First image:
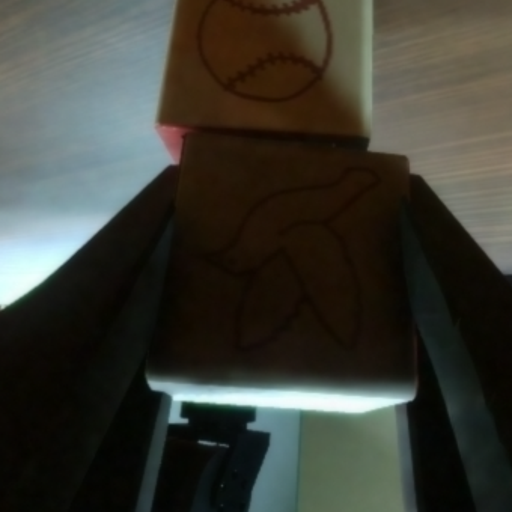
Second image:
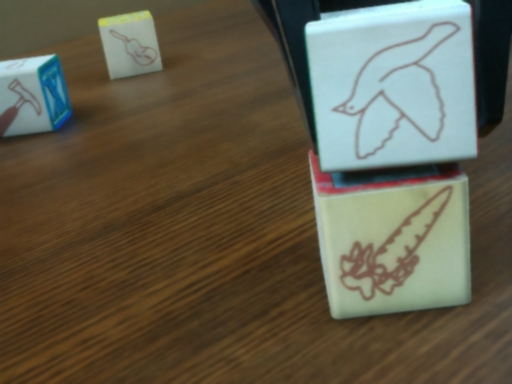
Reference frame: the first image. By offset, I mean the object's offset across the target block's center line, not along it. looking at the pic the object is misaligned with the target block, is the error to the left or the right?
to the right
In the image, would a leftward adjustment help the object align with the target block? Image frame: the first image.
Yes
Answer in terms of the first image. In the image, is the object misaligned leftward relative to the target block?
No
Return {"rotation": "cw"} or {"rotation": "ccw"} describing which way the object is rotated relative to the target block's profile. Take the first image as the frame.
{"rotation": "cw"}
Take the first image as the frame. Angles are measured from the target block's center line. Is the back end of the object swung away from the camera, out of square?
No
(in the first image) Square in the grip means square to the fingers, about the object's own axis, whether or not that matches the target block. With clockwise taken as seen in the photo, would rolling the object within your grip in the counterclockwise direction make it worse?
No
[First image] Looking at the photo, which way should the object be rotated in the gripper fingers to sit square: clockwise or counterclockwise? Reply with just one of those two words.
counterclockwise
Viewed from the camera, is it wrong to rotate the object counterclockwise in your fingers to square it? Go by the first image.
No
